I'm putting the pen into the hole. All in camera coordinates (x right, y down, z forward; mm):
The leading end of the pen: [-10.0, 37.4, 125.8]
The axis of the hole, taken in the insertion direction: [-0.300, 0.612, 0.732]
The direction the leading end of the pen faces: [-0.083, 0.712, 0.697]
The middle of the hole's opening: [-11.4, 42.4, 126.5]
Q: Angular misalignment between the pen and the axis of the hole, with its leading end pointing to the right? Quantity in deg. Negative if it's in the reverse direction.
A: 13

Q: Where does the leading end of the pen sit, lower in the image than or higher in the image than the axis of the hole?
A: higher

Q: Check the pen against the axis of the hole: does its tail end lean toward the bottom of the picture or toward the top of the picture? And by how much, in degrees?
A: up, 6 deg
